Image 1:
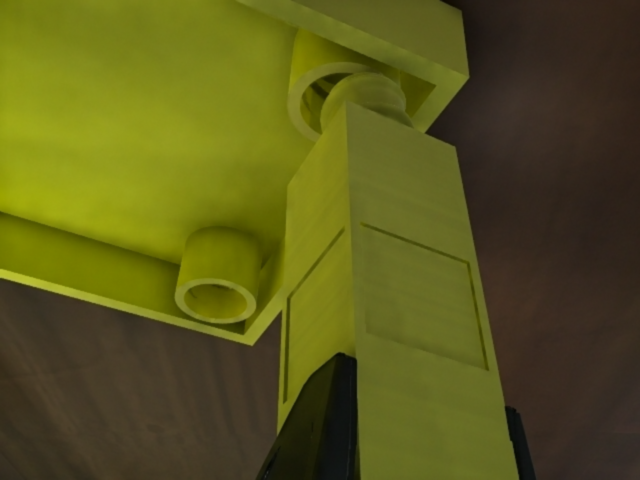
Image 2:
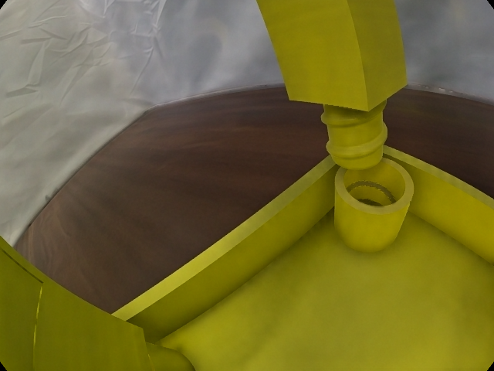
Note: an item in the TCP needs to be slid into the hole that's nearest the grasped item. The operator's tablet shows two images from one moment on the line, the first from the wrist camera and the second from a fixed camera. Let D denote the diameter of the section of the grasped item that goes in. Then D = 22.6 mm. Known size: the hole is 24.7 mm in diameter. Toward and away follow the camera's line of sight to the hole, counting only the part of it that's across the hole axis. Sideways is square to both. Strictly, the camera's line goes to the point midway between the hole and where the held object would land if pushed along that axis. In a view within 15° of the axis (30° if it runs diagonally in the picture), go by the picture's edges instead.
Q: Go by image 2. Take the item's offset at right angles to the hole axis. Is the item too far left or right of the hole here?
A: left
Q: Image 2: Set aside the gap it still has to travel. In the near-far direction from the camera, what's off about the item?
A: It's too far from the camera.
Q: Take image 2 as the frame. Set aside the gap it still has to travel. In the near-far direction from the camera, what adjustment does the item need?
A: Move it nearer the camera.
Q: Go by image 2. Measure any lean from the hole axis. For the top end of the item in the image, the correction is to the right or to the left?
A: right
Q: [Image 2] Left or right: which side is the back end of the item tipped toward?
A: Left
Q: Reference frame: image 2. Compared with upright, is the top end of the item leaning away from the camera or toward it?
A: away
